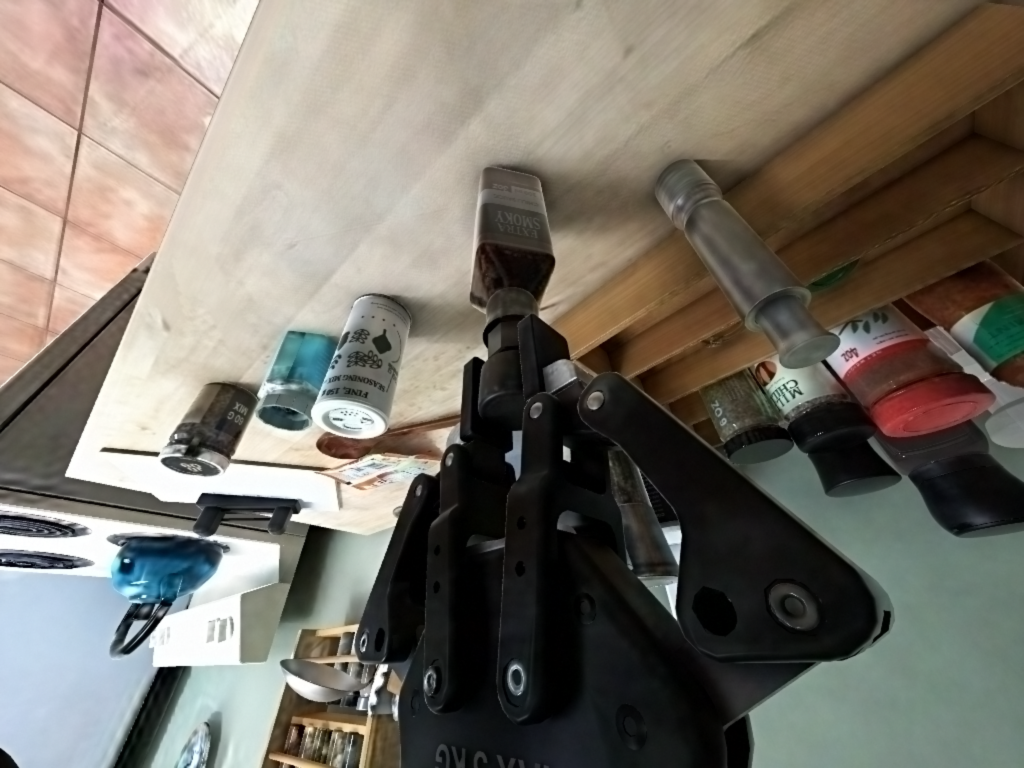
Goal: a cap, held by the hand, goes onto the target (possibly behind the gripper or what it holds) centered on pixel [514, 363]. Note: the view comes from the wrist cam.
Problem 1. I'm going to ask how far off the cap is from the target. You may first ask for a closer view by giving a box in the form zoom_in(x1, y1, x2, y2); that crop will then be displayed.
zoom_in(430, 310, 570, 450)
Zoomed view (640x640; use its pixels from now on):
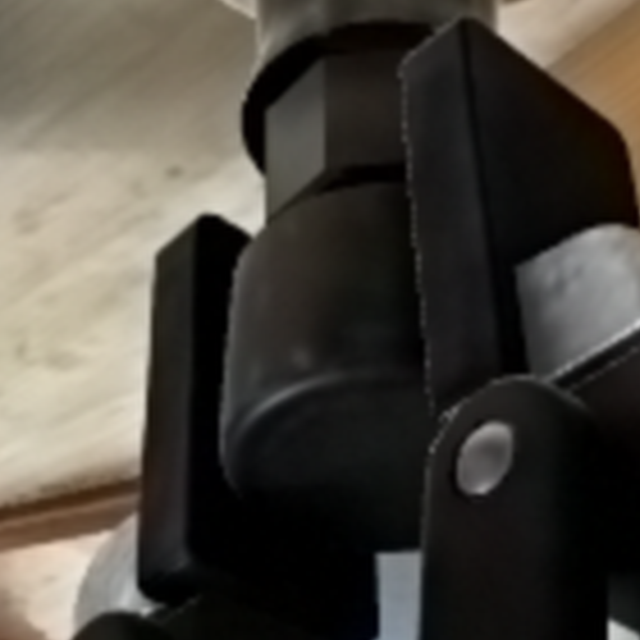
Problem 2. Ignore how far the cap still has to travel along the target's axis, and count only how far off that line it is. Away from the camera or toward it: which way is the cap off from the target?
toward
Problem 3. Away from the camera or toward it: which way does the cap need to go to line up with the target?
away
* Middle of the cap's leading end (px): [389, 290]
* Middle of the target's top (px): [385, 243]
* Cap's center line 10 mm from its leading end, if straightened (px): [394, 384]
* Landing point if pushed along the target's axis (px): [385, 224]
